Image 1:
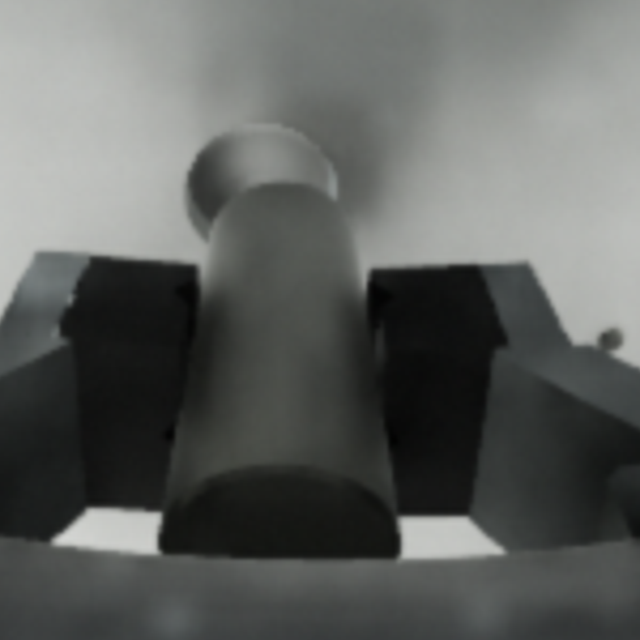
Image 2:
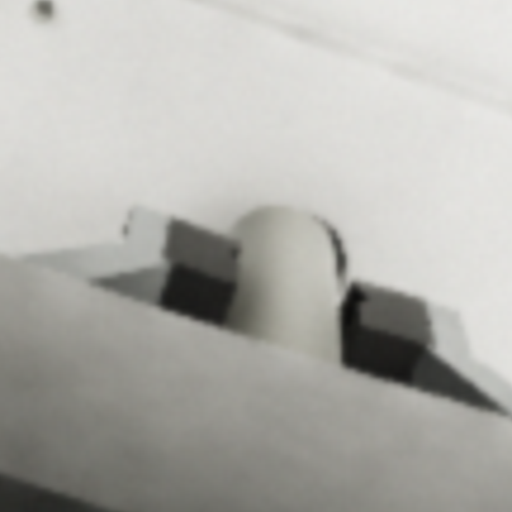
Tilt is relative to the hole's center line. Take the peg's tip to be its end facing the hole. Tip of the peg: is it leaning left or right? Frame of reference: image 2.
Left.
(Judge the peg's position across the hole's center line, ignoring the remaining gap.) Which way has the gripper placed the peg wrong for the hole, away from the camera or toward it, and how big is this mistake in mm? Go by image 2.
Toward the camera, 3.7 mm.
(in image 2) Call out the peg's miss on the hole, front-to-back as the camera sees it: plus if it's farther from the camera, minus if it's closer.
-3.7 mm
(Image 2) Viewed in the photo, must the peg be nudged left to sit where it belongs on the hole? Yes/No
No
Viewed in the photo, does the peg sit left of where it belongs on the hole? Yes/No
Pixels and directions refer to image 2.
Yes
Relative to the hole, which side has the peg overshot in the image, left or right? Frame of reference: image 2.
Left
